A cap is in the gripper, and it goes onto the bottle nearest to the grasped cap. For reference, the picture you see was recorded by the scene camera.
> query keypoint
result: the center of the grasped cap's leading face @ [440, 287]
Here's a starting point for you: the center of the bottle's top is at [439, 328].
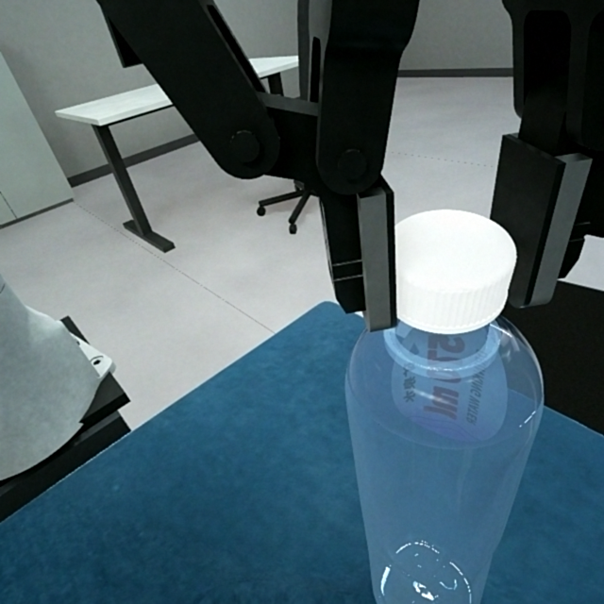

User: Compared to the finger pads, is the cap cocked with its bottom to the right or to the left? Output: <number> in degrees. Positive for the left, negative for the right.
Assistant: -1

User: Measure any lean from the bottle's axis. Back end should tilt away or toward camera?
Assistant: away

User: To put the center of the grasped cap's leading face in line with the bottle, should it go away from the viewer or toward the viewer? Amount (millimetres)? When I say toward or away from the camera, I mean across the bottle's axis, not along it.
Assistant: 2 mm toward

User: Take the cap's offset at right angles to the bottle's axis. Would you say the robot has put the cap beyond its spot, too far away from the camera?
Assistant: Yes

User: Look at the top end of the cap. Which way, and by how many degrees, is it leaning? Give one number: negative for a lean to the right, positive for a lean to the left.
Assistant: -3°

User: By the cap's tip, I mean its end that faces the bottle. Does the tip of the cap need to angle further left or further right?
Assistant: Further right

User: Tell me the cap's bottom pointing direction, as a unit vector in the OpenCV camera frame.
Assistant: [0.15, 0.68, 0.72]

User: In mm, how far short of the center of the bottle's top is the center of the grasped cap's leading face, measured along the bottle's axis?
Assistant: 13 mm

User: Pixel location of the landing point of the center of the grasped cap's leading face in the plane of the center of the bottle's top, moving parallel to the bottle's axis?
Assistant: [438, 323]

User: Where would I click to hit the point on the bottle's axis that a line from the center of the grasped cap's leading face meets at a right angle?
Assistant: [442, 292]
